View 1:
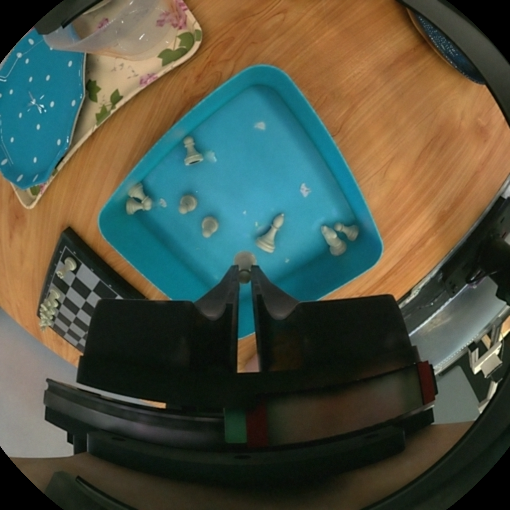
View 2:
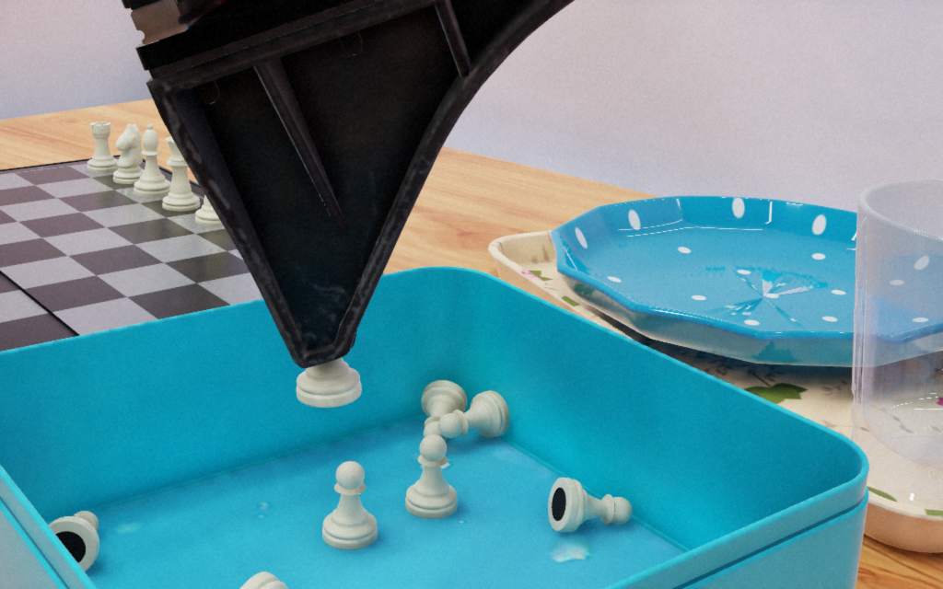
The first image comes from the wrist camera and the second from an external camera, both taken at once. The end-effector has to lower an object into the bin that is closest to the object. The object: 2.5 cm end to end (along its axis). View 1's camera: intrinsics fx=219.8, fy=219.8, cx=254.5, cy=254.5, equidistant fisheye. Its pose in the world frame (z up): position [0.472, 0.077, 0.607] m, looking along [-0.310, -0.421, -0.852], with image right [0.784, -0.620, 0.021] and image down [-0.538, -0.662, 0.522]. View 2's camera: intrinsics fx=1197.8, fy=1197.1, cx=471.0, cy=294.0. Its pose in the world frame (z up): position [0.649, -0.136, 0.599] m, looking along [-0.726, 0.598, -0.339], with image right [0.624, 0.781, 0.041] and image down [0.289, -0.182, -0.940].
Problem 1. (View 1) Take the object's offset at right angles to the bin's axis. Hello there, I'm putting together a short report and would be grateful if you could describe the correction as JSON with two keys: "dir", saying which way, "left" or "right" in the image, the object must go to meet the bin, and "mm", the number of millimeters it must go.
{"dir": "left", "mm": 3}
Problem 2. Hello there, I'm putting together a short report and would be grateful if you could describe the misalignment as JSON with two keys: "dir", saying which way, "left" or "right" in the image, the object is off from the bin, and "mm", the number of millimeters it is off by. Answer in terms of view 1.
{"dir": "right", "mm": 3}
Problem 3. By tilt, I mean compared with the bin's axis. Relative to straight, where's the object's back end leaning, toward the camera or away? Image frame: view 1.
It's leaning away from the camera.
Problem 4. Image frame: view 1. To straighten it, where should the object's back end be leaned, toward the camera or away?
It should be leaned toward the camera.
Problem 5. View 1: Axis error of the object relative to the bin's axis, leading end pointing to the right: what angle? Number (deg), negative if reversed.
0
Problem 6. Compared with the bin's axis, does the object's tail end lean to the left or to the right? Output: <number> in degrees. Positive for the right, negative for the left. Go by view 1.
0
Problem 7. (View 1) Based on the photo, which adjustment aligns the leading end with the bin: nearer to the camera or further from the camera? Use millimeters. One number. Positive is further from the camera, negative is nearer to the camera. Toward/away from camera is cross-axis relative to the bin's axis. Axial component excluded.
-14
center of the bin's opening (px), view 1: (242, 239)
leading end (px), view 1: (245, 259)
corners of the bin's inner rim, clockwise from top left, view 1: (92, 224), (269, 56), (387, 257), (230, 343)
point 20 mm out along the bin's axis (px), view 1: (241, 253)
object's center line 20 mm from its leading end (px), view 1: (244, 277)
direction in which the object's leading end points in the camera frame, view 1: [-0.01, -0.57, 0.82]
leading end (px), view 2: (329, 394)
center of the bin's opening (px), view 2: (386, 412)
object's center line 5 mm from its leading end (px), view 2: (328, 376)
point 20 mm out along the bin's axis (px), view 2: (387, 339)
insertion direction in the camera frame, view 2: [-0.04, 0.94, 0.34]
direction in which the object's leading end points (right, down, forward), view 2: [0.02, 0.94, 0.33]
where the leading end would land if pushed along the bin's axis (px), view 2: (329, 413)
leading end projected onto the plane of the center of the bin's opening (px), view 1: (245, 255)
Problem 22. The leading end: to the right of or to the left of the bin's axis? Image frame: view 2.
left
